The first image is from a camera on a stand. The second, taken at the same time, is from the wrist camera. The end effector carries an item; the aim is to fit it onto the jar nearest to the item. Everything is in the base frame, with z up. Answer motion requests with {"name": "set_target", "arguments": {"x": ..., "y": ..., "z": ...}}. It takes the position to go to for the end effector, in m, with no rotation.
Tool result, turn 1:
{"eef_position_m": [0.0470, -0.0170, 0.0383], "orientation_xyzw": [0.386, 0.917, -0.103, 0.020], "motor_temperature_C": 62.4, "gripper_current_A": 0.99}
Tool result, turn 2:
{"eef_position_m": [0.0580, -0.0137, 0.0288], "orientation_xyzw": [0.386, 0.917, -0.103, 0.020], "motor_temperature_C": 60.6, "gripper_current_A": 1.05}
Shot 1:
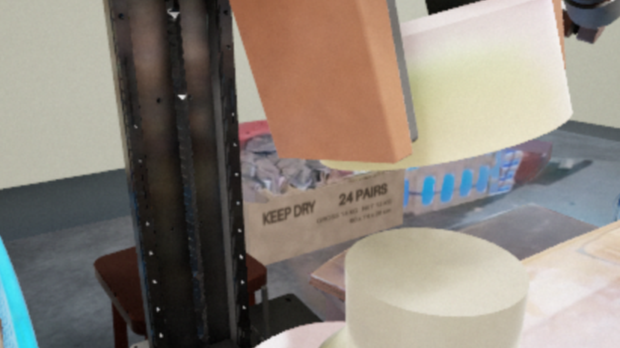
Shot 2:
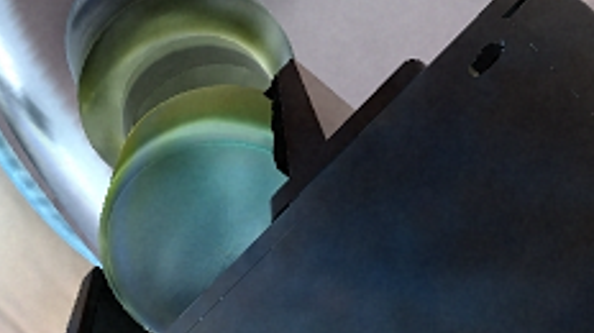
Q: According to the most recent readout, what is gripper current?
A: 1.05 A

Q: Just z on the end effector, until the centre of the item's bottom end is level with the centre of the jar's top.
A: {"name": "set_target", "arguments": {"x": 0.0580, "y": -0.0137, "z": -0.0008}}
